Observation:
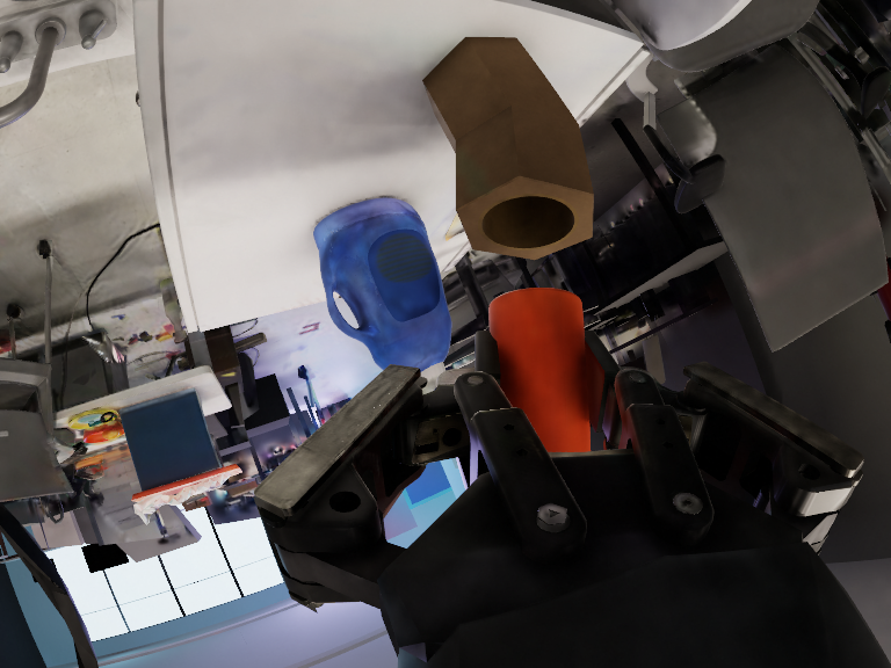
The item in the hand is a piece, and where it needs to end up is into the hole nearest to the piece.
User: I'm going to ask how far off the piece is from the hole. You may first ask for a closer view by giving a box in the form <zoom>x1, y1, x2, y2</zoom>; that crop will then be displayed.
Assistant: <zoom>380, 140, 790, 550</zoom>
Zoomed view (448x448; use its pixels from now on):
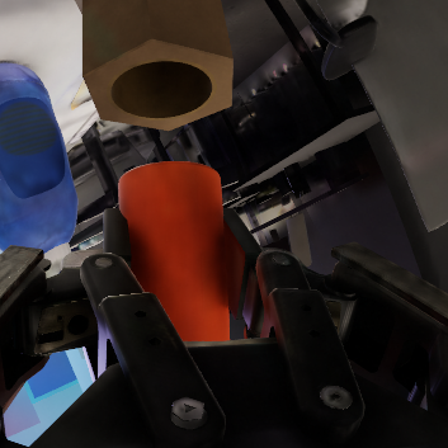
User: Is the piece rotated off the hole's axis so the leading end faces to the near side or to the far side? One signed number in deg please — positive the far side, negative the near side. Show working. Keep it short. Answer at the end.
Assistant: Leading end at (169, 178)
30 mm back along its center line: (173, 266)
If it were straight, that would be at (174, 264)
The difference has a component of 1.7 px to the far side
At about 0.76 px/mm, that's 1.7 / 0.76 = 2.2 mm
Its tail end leans asin(2.2 / 30) = 4° that way, so its leading end points to the near side
=> -4
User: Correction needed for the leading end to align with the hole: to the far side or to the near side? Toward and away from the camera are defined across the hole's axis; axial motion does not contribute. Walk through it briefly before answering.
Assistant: Leading end at (169, 178), hole at (161, 92)
Gap along the axis ≈ 33.6 mm
Pushed straight in, it lands at (162, 95)
Its miss has a component of 3.5 px to the far side
Scale that way ≈ 1.5 px/mm
Offset = 3.5 / 1.5 = 2.3 mm
=> near side
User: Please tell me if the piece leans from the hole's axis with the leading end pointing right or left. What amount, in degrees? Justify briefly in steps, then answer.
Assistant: Leading end at (169, 178)
30 mm back along its center line: (173, 266)
If it were straight, that would be at (174, 264)
The difference has a component of 1.1 px left
At about 3.1 px/mm, that's 1.1 / 3.1 = 0.4 mm
Its tail end leans asin(0.4 / 30) = 1° that way, so its leading end points right
=> 1 degree right
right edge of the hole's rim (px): (212, 88)
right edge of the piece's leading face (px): (220, 175)
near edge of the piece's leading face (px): (167, 159)
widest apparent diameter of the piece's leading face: 101 px
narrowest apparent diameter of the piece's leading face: 35 px
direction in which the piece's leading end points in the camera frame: [0.01, -0.96, 0.28]
